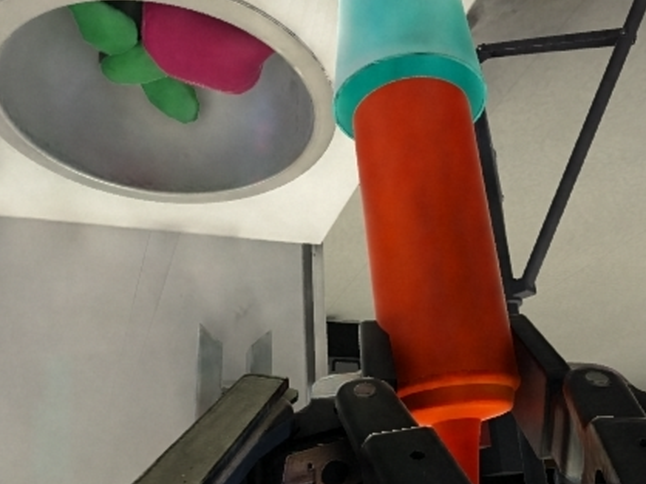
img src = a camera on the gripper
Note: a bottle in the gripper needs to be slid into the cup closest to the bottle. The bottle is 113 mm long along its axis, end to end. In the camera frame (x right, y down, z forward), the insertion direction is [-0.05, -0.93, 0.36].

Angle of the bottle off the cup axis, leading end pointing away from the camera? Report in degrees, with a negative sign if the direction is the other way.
0
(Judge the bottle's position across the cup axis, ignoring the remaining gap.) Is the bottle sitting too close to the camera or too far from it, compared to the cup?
Too close
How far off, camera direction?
4.3 mm too close to the camera.
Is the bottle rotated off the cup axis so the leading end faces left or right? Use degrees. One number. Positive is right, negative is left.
-2
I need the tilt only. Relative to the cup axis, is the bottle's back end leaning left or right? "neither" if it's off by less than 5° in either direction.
neither
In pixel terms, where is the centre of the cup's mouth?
[409, 107]
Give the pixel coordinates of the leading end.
[410, 114]
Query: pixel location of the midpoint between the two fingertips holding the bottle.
[440, 349]
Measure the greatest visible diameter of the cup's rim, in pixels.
148
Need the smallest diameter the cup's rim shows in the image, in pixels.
92
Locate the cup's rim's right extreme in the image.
[484, 97]
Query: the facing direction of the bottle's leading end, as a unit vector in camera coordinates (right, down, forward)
[-0.09, -0.93, 0.37]
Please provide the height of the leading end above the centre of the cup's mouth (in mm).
5.8
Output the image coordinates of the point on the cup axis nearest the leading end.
[411, 123]
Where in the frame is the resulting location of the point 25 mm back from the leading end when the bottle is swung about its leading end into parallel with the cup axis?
[417, 185]
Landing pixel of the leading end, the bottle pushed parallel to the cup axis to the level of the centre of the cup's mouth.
[408, 98]
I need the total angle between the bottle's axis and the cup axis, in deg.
2
